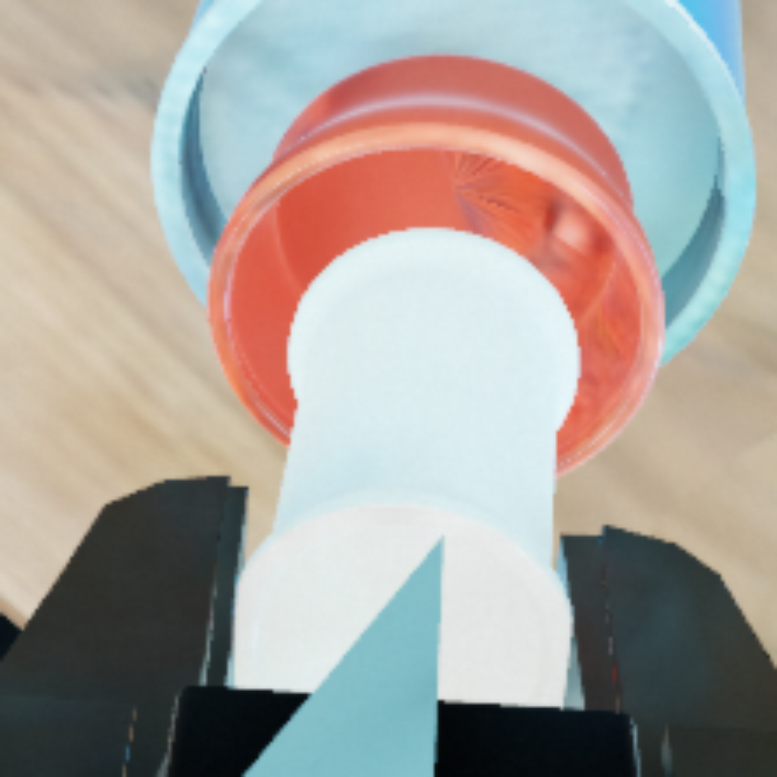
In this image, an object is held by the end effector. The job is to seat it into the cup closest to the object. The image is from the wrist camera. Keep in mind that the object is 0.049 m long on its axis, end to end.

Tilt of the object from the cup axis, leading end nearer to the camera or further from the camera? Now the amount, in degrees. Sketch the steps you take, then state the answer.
If it were straight, the object would be seen about 37° from end-on
It's seen about 30° from end-on
Its tail end leans 37 - 30 = 7° nearer to the camera, so its leading end points further from the camera
So: 7° further
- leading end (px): [433, 354]
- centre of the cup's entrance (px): [433, 327]
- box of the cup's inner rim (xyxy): [227, 150, 642, 488]
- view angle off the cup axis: 36°
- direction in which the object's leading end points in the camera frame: [0.08, -0.43, 0.90]
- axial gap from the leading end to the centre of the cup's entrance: 4.9 mm
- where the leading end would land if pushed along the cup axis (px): [437, 326]
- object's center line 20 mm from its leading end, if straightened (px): [416, 481]
